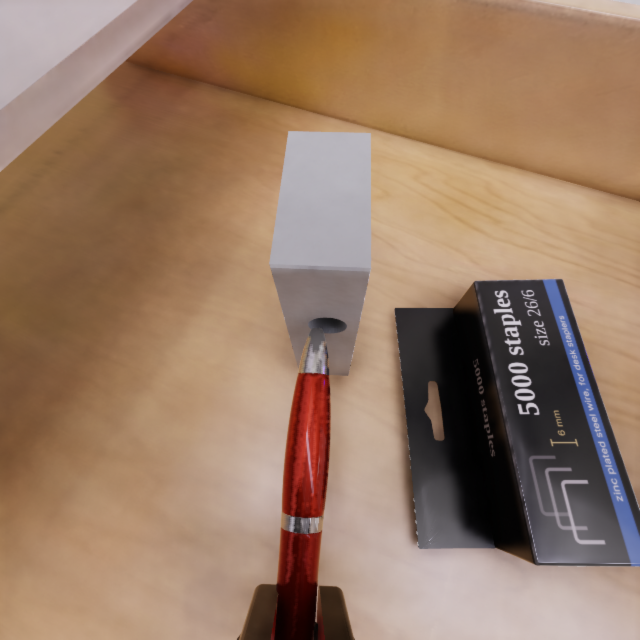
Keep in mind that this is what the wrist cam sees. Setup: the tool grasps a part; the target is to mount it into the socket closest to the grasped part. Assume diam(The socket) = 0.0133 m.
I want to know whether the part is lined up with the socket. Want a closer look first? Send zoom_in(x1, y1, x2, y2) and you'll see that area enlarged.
zoom_in(220, 260, 420, 460)
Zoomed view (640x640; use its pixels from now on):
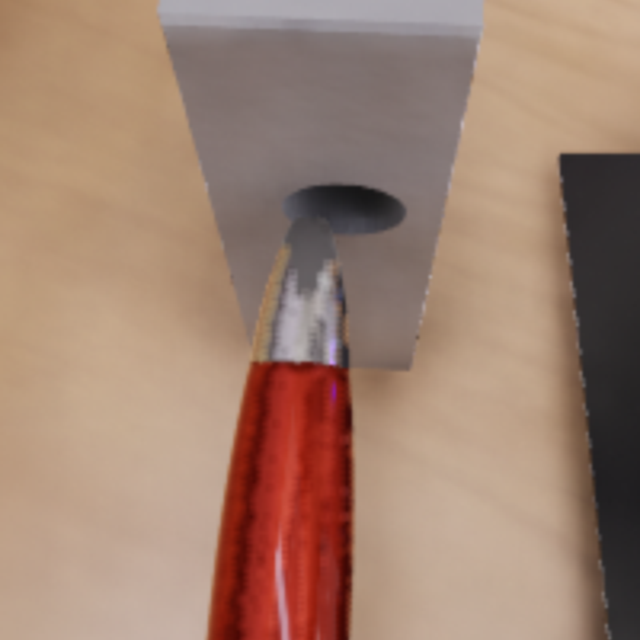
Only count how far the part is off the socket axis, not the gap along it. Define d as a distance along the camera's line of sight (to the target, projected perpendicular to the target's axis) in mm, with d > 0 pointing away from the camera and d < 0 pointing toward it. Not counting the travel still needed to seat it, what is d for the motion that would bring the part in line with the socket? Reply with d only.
3.4
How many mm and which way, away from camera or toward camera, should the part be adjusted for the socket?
3.4 mm away from the camera.
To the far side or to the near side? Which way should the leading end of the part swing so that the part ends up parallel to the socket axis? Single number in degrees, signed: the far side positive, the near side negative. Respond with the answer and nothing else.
7.1
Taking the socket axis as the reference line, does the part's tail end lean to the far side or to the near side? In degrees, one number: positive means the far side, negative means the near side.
7.1
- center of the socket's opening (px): (344, 211)
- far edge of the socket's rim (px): (341, 235)
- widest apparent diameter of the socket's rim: 125 px
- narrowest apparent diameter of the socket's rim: 51 px
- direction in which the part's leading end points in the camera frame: [0.07, -0.95, 0.30]
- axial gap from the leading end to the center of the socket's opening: 2.7 mm
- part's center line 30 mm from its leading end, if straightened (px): (289, 528)
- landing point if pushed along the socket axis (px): (312, 195)
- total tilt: 7.1°
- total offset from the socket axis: 4.7 mm
